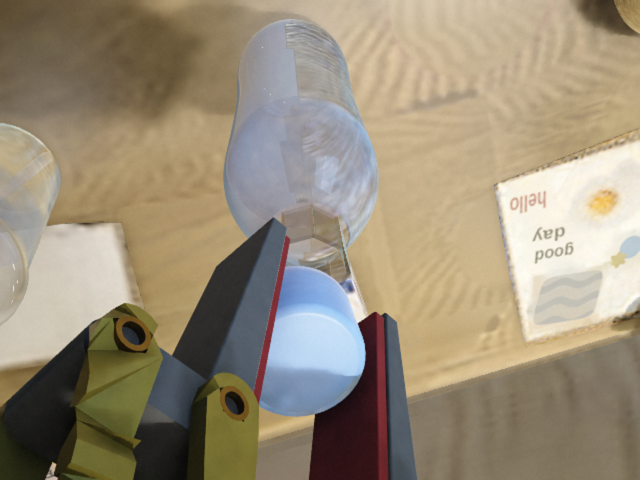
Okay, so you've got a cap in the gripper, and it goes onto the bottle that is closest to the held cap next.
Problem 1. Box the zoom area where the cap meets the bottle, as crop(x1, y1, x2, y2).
crop(150, 190, 430, 470)
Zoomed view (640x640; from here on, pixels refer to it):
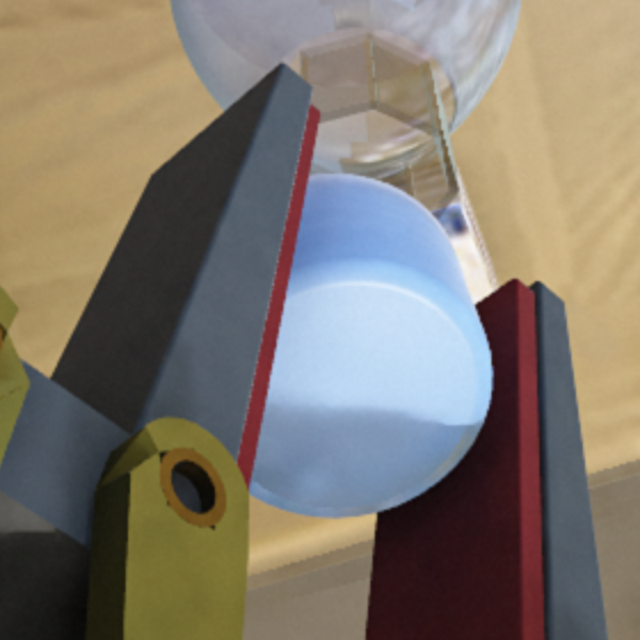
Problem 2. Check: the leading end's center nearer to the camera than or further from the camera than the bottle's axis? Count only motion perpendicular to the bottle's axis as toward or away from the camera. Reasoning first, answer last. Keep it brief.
Leading end at (325, 295), bottle at (363, 183)
Gap along the axis ≈ 30.1 mm
Pushed straight on, it lands at (319, 153)
Its miss has a component of 32.4 px nearer to the camera
Scale that way ≈ 6.13 px/mm
Offset = 32.4 / 6.13 = 5.3 mm
So: nearer
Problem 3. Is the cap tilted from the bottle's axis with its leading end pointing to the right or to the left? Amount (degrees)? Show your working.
Leading end at (325, 295)
20 mm back along its center line: (344, 387)
If it were straight, that would be at (330, 417)
The difference has a component of 16.5 px to the right
At about 9.62 px/mm, that's 16.5 / 9.62 = 1.7 mm
Its back end leans asin(1.7 / 20) = 5° that way, so its leading end points to the left
So: left, 5°
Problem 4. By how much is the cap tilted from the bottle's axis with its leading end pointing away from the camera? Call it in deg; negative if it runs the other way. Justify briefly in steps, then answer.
Leading end at (325, 295)
20 mm back along its center line: (344, 387)
If it were straight, that would be at (330, 417)
The difference has a component of 25.5 px nearer to the camera
At about 7.14 px/mm, that's 25.5 / 7.14 = 3.6 mm
Its back end leans asin(3.6 / 20) = 10° that way, so its leading end points further from the camera
So: 10
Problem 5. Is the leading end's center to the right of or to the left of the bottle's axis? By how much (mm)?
left, 5.6 mm
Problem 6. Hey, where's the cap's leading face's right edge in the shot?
(460, 281)
